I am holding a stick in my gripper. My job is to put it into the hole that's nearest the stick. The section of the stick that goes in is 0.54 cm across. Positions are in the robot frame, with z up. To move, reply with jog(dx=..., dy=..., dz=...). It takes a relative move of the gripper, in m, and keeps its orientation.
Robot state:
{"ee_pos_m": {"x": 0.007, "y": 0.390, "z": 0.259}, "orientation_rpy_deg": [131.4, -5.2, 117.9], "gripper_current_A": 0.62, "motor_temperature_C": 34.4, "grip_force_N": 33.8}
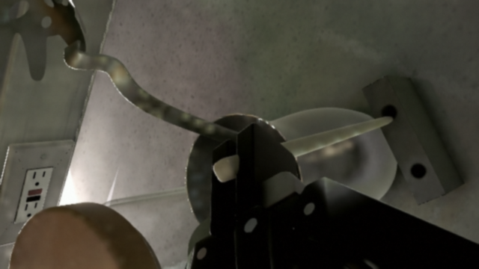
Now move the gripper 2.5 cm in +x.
jog(dx=0.025, dy=0.000, dz=0.000)
